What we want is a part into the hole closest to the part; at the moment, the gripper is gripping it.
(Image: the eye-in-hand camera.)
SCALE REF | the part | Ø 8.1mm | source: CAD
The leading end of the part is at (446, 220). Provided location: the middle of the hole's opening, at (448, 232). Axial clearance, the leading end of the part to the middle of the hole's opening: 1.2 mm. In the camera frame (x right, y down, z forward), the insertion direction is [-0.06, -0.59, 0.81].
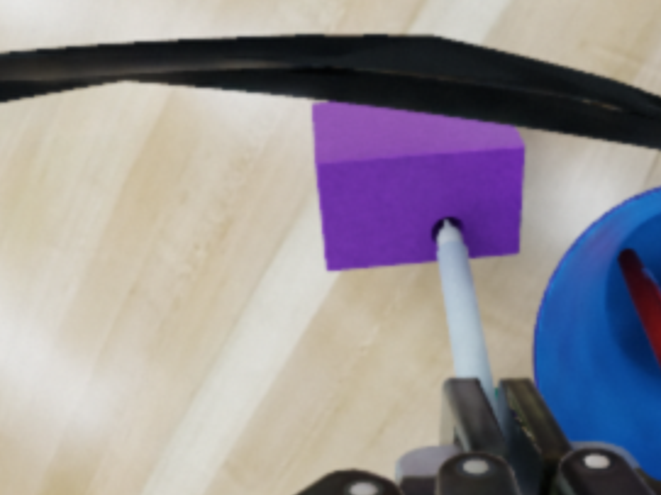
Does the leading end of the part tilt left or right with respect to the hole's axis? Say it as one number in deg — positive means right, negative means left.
4

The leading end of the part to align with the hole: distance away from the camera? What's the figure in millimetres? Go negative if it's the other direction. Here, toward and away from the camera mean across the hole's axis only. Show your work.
Leading end at (446, 220), hole at (448, 232)
Gap along the axis ≈ 1.2 mm
Pushed straight in, it lands at (445, 217)
Its miss has a component of 14.5 px towards the camera
Scale that way ≈ 2.96 px/mm
Offset = 14.5 / 2.96 = 4.9 mm
Answer: 4.9

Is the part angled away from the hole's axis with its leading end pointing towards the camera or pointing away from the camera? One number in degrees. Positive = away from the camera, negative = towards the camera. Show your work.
Leading end at (446, 220)
50 mm back along its center line: (469, 352)
If it were straight, that would be at (481, 336)
The difference has a component of 12.6 px away from the camera
At about 3.2 px/mm, that's 12.6 / 3.2 = 3.9 mm
Its back end leans asin(3.9 / 50) = 4° that way, so its leading end points towards the camera
Answer: -4

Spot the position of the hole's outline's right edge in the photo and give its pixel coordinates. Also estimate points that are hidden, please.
(465, 226)

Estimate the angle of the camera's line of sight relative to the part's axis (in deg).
38

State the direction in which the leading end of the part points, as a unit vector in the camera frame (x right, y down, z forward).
[-0.01, -0.67, 0.74]
